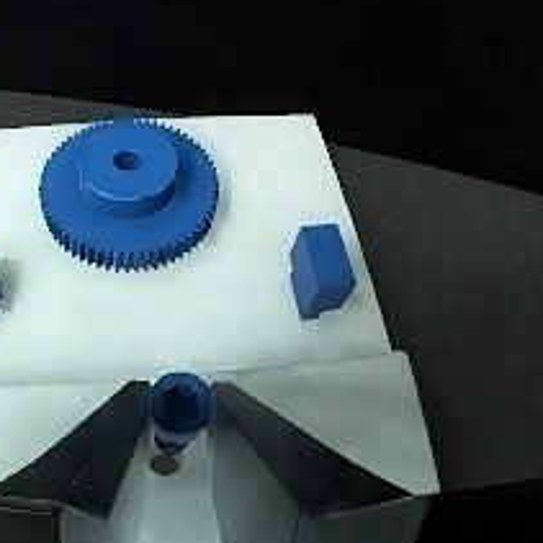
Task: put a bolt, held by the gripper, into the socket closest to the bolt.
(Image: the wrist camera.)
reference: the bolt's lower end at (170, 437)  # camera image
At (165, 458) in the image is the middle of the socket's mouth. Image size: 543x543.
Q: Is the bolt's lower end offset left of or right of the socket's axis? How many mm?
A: 0.6 mm right

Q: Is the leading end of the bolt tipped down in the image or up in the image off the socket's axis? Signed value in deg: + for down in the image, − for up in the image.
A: -0.2
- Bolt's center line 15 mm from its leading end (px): (175, 420)
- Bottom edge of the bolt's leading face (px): (171, 454)
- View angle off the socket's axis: 12.3°
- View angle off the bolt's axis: 14.3°
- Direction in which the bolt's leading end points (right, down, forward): [-0.01, 0.54, 0.84]

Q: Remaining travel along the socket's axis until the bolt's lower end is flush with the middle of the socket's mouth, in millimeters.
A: Can't tell exactly when looking along the axis: probably 9 to 25 mm. A look from the side would help.
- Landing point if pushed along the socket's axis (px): (167, 452)
